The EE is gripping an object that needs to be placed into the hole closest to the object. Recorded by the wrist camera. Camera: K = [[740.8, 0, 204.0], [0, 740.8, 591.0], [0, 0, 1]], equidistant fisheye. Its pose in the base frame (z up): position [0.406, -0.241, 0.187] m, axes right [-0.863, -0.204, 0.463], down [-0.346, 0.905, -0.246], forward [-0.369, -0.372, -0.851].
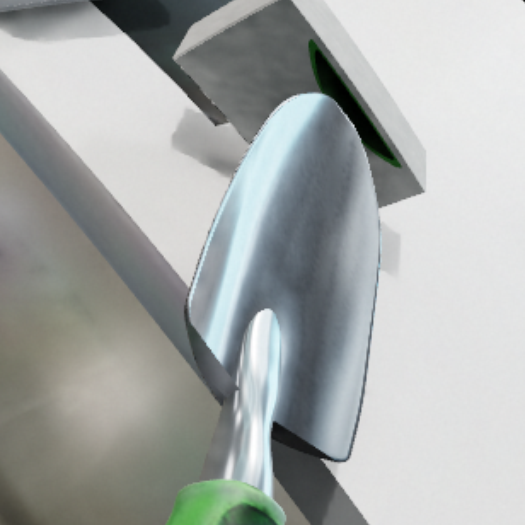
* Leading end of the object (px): (343, 111)
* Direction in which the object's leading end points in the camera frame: [0.28, -0.93, 0.24]
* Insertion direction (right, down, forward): [0.20, -0.91, 0.37]
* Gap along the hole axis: 12 mm
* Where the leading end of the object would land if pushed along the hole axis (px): (345, 97)
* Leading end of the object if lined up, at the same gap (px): (346, 125)
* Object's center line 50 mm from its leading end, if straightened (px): (330, 187)
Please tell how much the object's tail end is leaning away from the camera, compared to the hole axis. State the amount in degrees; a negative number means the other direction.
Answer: 8
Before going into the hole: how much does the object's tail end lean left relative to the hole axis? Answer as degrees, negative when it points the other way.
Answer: 5
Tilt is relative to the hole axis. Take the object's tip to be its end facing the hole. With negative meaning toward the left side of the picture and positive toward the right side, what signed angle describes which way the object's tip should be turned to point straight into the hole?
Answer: -5°
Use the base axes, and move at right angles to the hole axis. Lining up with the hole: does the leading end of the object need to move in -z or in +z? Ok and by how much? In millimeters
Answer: -z, 4 mm
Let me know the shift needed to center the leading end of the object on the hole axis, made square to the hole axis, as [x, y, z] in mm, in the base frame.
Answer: [-4.1, 0.0, -4.1]
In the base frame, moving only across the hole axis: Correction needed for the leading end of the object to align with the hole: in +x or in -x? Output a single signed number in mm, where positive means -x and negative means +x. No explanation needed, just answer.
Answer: 4
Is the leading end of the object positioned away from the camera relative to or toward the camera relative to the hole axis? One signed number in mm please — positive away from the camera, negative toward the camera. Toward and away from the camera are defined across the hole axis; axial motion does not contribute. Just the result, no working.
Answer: -6
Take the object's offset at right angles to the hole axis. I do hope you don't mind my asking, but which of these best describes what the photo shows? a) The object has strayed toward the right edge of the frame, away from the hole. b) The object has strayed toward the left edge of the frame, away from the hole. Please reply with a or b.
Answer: b
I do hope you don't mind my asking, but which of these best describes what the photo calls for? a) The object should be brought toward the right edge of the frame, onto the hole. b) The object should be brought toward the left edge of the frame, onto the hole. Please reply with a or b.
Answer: a
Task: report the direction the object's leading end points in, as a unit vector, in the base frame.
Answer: [-0.01, -0.99, 0.16]
